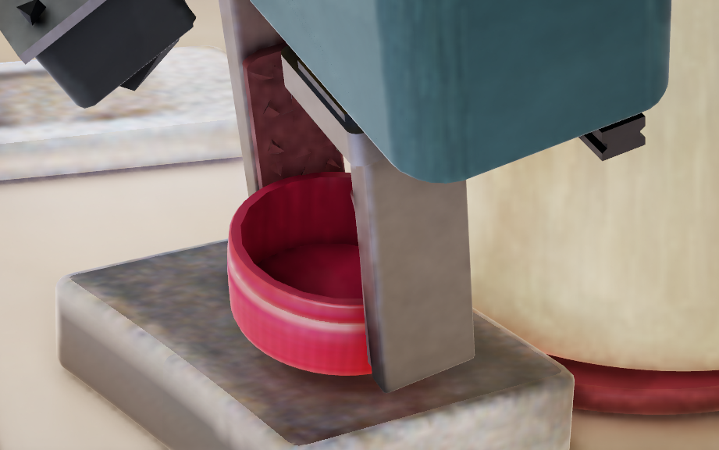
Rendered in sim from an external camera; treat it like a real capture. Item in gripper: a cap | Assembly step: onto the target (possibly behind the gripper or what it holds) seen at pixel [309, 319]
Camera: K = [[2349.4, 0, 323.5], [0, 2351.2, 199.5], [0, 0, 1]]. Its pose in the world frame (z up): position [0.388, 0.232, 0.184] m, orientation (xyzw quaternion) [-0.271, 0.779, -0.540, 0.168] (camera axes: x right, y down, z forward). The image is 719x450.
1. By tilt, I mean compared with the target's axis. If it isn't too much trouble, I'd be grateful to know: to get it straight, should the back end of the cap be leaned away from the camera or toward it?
Away

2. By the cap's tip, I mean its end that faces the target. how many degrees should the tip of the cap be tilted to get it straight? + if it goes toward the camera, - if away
+14°

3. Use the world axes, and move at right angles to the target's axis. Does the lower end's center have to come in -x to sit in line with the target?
no

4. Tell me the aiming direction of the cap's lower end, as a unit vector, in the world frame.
[0.17, -0.17, -0.97]

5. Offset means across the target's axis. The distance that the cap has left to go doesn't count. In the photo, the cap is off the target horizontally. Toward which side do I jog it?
The left side

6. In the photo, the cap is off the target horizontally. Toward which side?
The right side

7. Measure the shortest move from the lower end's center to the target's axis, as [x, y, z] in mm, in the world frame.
[11.2, -6.5, 0.0]

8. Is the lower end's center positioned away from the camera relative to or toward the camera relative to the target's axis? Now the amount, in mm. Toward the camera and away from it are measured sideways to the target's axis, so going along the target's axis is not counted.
toward, 11.9 mm

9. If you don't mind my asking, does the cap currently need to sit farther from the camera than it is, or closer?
farther

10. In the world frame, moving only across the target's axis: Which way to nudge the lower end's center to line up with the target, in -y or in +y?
-y

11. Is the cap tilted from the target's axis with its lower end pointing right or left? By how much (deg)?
left, 2 degrees

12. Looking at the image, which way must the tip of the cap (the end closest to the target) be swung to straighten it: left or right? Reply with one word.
right

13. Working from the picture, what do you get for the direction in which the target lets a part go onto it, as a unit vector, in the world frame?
[0.00, 0.00, -1.00]
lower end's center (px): (337, 312)
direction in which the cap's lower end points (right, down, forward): [-0.07, 0.82, 0.57]
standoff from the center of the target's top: 7.0 mm
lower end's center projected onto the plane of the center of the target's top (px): (336, 347)
